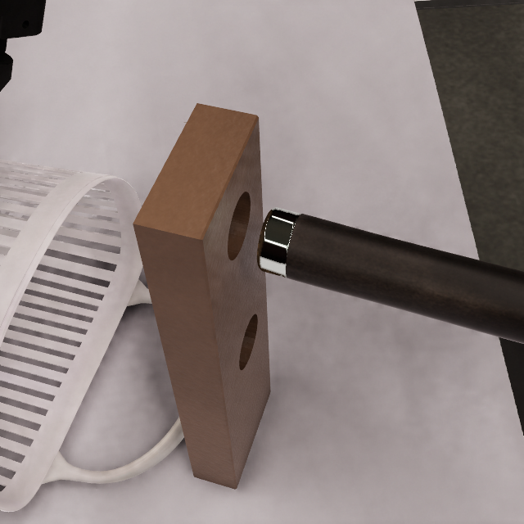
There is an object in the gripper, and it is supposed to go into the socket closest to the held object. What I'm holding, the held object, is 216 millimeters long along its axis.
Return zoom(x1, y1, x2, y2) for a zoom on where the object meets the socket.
zoom(130, 80, 450, 400)
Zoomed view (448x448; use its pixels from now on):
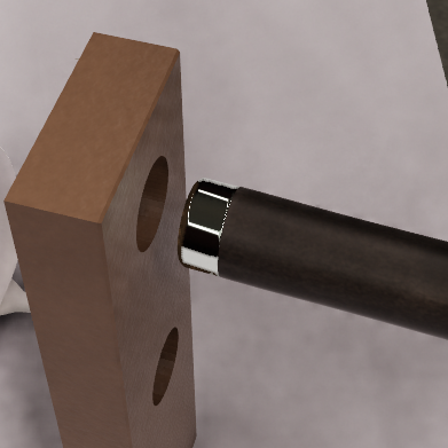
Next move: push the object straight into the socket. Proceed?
Not yet. Move the object 1.7 mm toward the top of the picture. Then slide it straight in.
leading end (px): (188, 220)
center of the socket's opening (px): (152, 204)
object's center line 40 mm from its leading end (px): (381, 267)
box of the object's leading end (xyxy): [174, 176, 202, 264]
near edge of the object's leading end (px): (179, 218)
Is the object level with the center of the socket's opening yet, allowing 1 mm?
no
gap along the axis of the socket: 8.0 mm
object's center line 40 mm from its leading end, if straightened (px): (381, 265)
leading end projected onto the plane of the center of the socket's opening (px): (151, 212)
